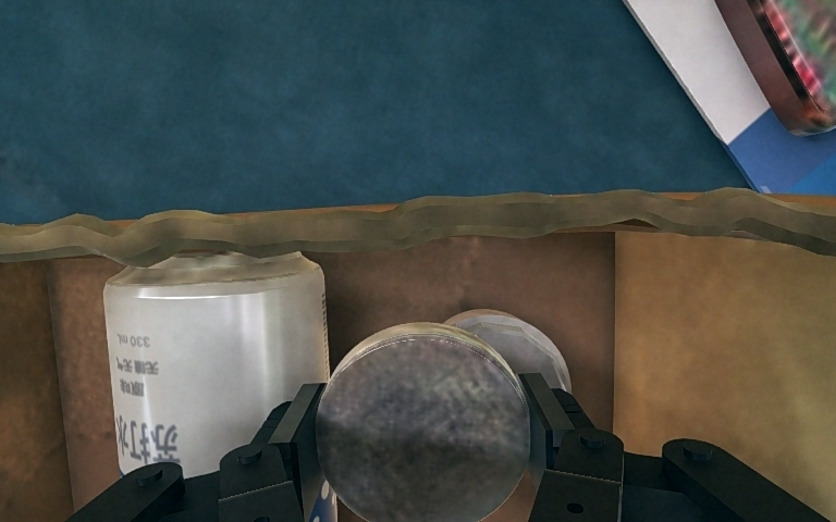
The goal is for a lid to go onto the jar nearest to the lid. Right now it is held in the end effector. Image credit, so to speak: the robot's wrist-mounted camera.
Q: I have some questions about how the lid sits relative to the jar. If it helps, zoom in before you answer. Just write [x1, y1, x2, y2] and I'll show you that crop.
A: [250, 62, 710, 522]
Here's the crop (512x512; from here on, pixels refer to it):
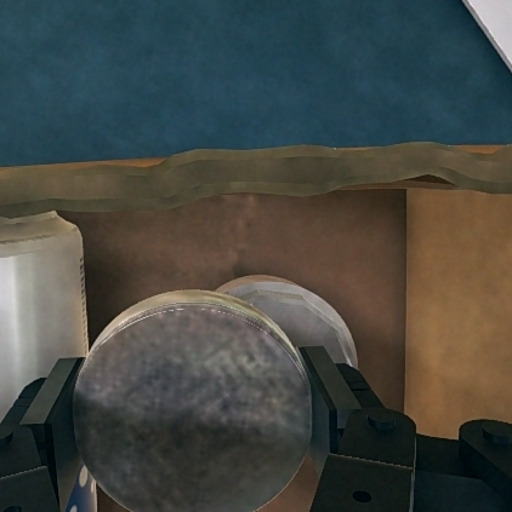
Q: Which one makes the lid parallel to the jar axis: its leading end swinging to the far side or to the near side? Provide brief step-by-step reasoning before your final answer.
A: If it were straight, the lid would be seen about 23° from end-on
It's seen about 26° from end-on
Its tail end leans 26 - 23 = 3° to the far side, so its leading end points to the near side
Answer: far side
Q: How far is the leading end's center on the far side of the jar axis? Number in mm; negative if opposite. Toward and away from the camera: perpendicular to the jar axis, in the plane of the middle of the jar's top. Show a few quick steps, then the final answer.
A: Leading end at (192, 396), jar at (271, 379)
Gap along the axis ≈ 21.6 mm
Pushed straight on, it lands at (193, 366)
Its miss has a component of 23.5 px to the near side
Scale that way ≈ 3.36 px/mm
Offset = 23.5 / 3.36 = 7.0 mm
Answer: -7.0
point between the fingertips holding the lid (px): (192, 390)
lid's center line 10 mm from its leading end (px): (192, 416)
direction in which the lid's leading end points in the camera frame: [0.01, -0.16, 0.99]
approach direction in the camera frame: [0.03, -0.09, 1.00]
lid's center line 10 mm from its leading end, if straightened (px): (191, 413)
